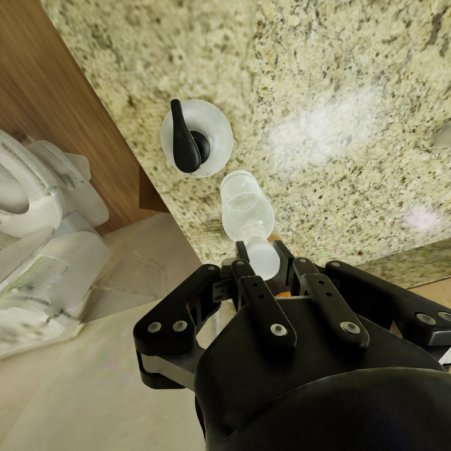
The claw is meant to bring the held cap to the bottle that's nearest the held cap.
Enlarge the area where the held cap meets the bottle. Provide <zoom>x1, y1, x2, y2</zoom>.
<zoom>190, 220, 290, 320</zoom>
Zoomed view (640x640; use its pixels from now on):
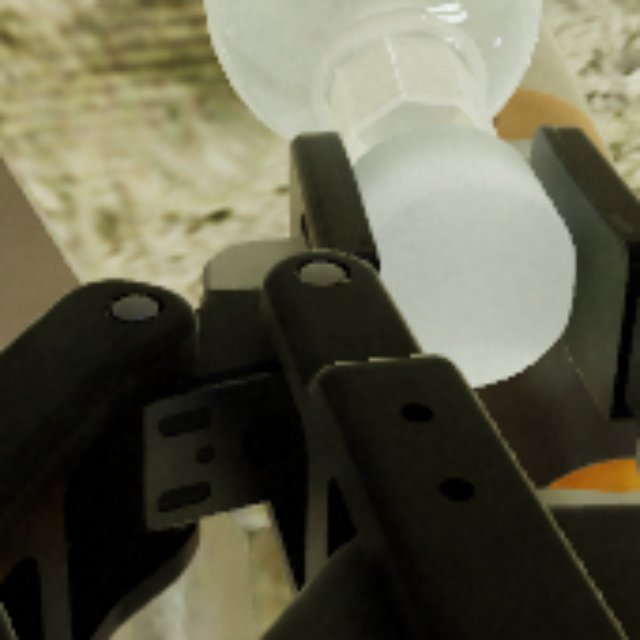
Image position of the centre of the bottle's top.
[418, 158]
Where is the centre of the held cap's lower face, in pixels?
[435, 221]
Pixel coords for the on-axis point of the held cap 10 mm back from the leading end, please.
[451, 257]
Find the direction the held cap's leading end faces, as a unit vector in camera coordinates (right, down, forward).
[-0.04, -0.32, 0.95]
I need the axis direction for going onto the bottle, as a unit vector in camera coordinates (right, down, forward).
[-0.04, -0.51, 0.86]
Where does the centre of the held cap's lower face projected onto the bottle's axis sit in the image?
[440, 231]
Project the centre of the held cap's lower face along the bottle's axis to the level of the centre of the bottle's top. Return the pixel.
[414, 149]
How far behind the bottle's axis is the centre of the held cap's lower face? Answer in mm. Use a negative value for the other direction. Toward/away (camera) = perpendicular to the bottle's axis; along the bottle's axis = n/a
-2
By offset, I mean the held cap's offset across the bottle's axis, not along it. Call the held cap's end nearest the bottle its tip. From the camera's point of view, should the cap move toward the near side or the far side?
Toward the far side.
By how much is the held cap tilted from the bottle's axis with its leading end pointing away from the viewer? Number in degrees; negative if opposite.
12
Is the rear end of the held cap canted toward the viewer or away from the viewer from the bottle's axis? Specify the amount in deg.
Toward, 12°
